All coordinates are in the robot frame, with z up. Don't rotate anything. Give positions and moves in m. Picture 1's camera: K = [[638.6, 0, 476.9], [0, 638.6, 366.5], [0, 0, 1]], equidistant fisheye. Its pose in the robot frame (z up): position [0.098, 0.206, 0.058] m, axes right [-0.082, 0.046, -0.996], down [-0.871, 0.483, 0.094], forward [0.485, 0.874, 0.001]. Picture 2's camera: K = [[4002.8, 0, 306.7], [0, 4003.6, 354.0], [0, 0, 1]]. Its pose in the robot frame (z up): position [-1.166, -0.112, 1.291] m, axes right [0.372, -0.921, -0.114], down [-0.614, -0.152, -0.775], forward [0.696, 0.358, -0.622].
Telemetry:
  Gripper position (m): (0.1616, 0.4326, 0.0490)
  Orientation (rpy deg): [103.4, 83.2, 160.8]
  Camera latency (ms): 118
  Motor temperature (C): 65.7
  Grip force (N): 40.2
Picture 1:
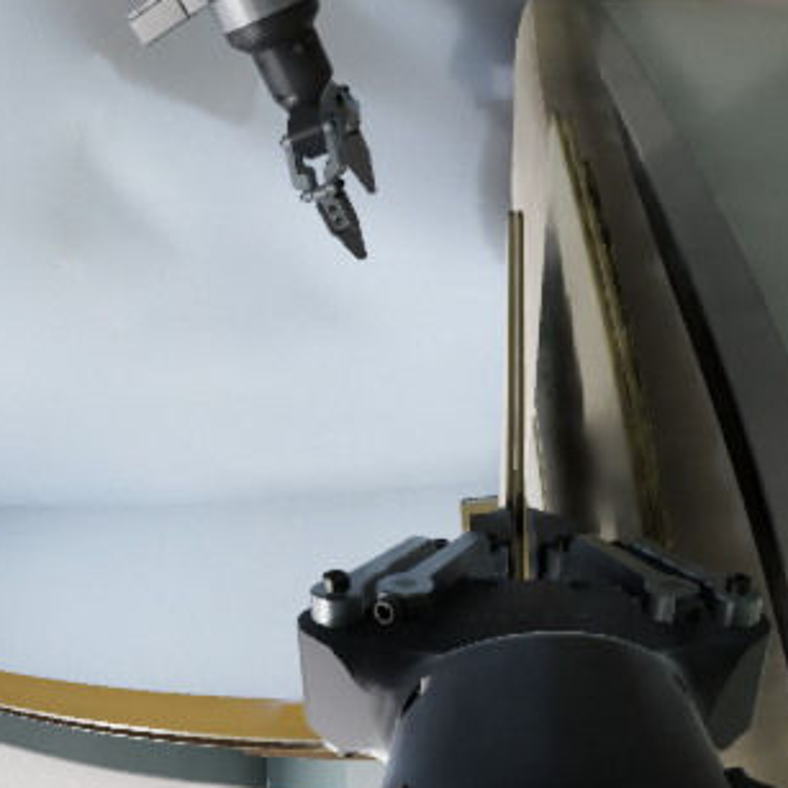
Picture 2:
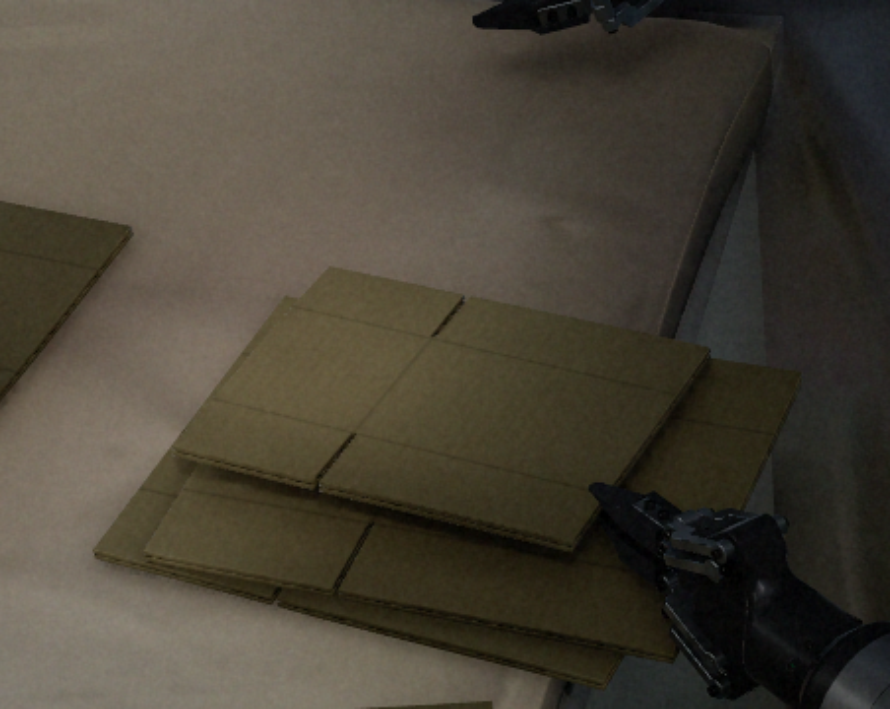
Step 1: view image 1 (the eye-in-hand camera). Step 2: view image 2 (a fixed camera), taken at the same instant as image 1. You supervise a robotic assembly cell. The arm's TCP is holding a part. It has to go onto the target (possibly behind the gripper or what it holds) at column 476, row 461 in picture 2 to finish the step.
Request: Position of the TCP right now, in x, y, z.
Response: (0.1616, 0.4326, 0.0490)

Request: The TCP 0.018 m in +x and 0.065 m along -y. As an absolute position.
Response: (0.1796, 0.3676, 0.0490)
